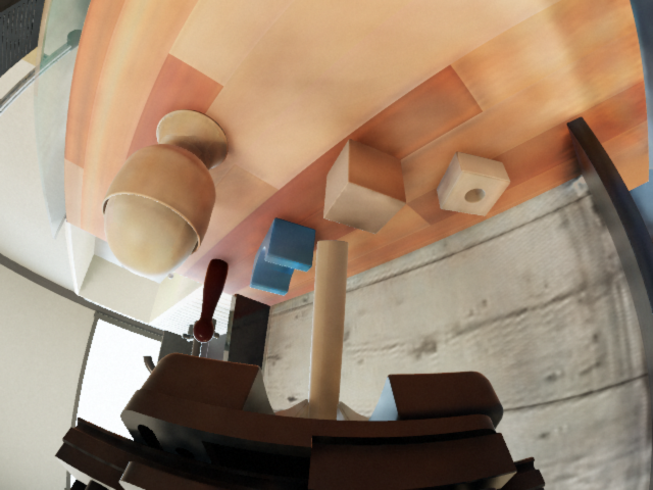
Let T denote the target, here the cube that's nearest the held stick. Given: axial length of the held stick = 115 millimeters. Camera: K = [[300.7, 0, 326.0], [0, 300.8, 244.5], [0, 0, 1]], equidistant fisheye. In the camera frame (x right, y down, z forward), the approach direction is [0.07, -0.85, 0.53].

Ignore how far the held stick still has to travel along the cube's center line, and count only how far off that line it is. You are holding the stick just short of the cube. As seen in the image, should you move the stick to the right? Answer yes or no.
Yes
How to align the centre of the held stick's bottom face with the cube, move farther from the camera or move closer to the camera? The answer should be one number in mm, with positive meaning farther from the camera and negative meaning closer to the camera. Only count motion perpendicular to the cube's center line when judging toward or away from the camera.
-16.7
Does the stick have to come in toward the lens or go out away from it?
in
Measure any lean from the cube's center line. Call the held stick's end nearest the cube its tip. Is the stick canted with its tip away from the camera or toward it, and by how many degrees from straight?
Tip toward the camera, 24°
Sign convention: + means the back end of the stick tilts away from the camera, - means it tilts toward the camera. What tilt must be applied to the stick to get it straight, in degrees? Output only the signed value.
-24
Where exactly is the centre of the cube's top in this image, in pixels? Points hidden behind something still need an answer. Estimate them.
(363, 211)
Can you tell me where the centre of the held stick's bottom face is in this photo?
(332, 242)
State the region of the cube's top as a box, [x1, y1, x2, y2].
[322, 181, 407, 234]
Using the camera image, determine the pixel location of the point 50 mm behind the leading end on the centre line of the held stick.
(328, 343)
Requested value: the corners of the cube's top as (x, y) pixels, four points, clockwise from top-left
(348, 181), (407, 203), (375, 234), (322, 218)
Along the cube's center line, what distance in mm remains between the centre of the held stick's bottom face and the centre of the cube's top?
6.7 mm
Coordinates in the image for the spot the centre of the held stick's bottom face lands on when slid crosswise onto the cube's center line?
(363, 223)
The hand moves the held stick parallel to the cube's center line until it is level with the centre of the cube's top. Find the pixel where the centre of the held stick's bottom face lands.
(333, 230)
